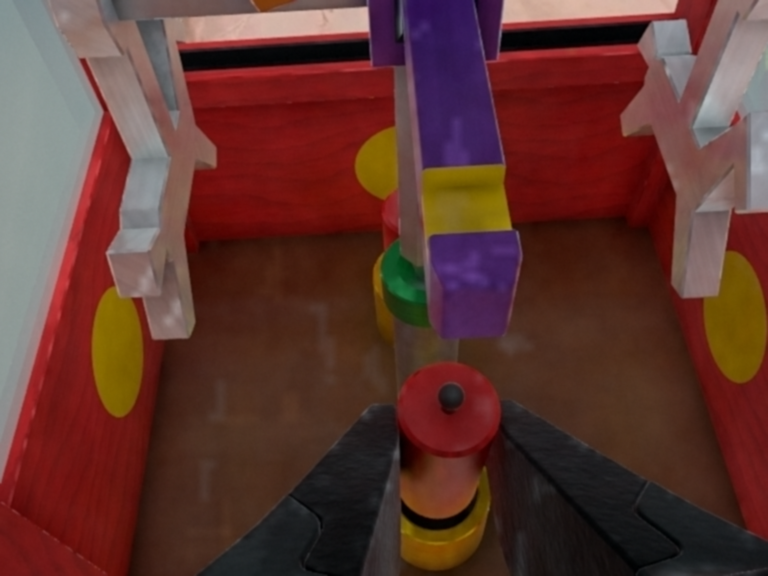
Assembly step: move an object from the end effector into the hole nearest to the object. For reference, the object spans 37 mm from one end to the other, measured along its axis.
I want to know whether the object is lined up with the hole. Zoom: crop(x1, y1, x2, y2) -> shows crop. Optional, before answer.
crop(260, 286, 550, 576)
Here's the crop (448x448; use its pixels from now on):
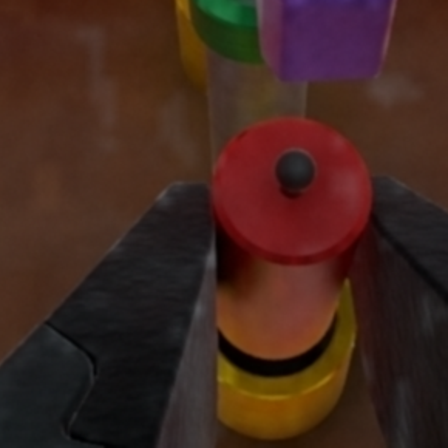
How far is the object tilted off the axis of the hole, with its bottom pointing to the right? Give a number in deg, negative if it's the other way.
-2.5
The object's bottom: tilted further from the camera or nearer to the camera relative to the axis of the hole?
further
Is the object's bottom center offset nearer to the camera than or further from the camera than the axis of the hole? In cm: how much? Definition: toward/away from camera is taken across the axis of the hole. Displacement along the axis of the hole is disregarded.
nearer, 0.06 cm
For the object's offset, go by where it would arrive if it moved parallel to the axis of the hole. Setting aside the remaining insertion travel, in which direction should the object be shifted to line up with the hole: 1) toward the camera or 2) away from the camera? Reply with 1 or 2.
2
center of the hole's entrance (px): (271, 311)
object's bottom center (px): (271, 297)
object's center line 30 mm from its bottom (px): (290, 194)
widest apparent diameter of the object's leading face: 127 px
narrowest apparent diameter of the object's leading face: 121 px
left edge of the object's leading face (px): (209, 292)
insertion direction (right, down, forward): [0.04, 0.57, 0.82]
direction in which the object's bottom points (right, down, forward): [0.01, 0.53, 0.85]
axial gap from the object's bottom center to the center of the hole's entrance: 0.64 cm
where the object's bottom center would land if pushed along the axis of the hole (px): (271, 316)
